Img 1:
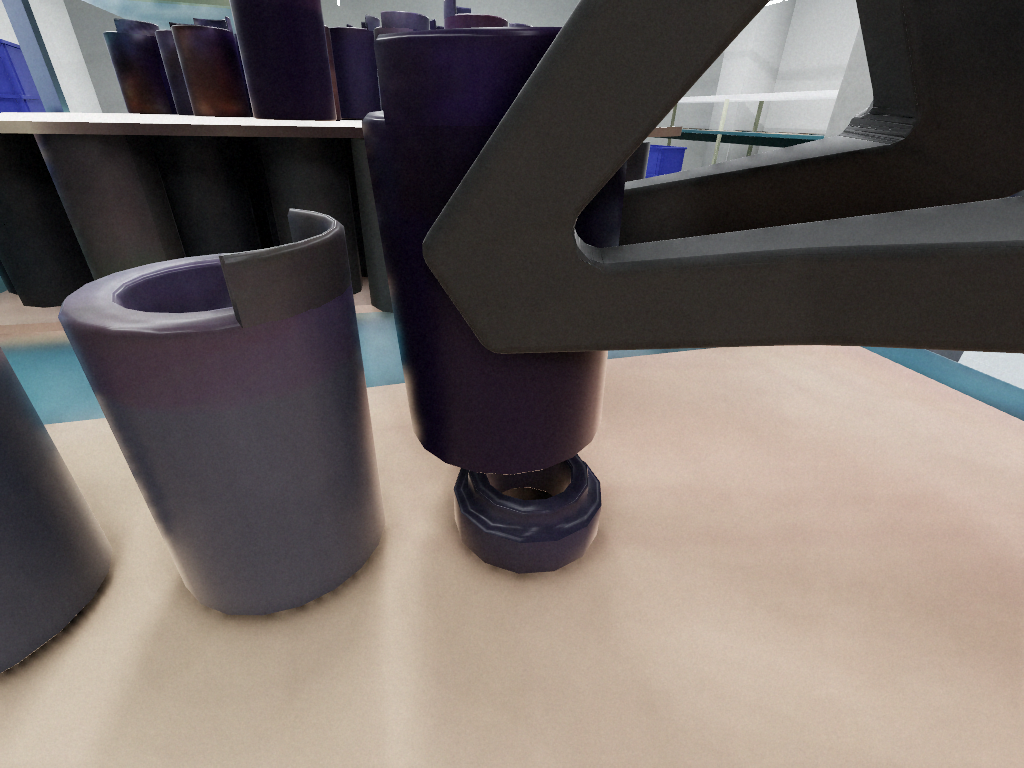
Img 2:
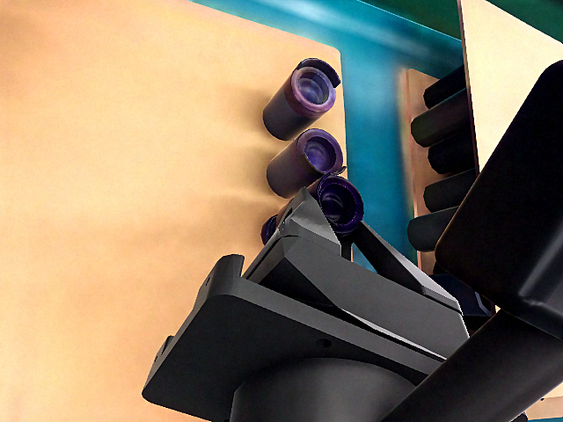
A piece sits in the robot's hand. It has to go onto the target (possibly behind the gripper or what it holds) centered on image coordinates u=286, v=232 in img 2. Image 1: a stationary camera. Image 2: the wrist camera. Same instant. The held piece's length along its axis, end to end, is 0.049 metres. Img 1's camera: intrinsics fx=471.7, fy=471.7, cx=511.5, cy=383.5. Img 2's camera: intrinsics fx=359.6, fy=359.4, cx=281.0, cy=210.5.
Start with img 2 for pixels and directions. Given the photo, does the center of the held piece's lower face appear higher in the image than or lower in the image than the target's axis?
higher

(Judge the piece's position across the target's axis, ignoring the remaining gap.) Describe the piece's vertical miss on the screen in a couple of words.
Too far up

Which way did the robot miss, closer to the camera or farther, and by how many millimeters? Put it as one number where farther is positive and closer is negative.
+5.3 mm

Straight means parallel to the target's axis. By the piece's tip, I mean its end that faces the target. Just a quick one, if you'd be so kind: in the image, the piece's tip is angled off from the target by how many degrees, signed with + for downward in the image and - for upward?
+4°

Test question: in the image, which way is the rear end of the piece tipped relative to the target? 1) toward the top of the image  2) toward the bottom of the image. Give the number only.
1

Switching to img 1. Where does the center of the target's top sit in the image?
(529, 468)

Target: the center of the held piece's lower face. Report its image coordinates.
(506, 412)

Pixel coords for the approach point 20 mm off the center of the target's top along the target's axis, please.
(535, 361)

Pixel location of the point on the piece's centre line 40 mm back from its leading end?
(497, 139)

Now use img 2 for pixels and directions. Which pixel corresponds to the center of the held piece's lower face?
(299, 225)

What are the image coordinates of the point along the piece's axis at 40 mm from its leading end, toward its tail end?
(335, 205)

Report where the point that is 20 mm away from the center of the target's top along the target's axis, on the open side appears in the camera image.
(302, 226)

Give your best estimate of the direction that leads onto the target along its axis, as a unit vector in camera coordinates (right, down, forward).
[-0.42, 0.22, 0.88]

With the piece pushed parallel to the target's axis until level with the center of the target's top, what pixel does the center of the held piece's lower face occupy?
(293, 228)

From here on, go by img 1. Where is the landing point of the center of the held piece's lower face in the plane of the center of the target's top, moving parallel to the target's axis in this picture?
(505, 455)

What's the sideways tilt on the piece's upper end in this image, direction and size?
Left, 3°

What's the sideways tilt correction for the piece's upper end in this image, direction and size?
Right, 3°

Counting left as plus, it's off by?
4.1 mm

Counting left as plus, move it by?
-4.1 mm
